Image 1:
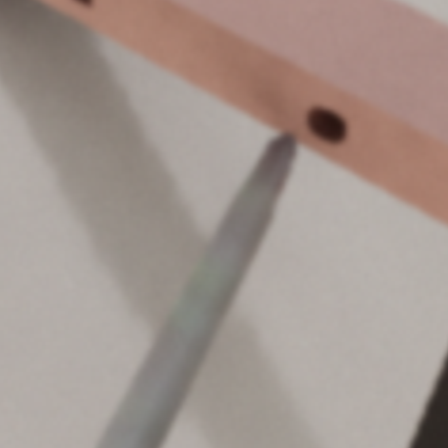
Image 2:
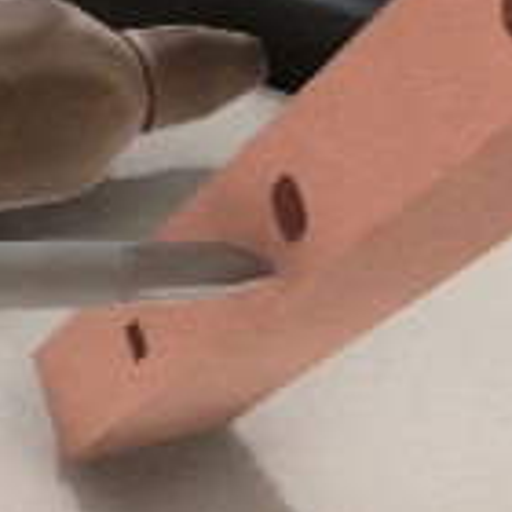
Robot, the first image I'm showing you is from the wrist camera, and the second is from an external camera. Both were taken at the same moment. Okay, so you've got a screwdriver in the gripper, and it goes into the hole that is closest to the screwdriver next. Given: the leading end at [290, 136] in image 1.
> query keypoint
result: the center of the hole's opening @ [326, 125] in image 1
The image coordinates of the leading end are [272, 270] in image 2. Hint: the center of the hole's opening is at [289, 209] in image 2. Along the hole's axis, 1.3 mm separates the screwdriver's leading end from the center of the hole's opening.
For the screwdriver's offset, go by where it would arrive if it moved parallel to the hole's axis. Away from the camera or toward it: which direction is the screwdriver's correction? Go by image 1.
Toward the camera.

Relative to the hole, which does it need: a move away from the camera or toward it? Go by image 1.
toward

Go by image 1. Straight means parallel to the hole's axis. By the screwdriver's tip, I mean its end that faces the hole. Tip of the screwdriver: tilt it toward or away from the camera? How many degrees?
Toward, 9°

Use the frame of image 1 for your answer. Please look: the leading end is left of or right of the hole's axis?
left

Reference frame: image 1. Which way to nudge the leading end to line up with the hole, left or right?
right
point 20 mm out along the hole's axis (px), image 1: [262, 222]
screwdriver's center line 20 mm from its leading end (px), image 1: [243, 226]
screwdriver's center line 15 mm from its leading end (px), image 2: [118, 273]
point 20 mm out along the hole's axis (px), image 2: [76, 249]
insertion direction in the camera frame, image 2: [0.81, -0.16, 0.56]
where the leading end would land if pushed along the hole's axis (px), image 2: [285, 267]
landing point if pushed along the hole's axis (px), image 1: [294, 130]

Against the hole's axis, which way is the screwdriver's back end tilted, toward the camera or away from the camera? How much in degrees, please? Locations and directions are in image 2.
toward, 4°

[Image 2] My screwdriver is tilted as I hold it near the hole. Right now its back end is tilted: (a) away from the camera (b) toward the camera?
b

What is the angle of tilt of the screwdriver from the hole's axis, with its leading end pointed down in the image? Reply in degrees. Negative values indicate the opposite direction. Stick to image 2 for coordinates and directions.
10

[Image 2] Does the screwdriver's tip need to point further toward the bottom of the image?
No
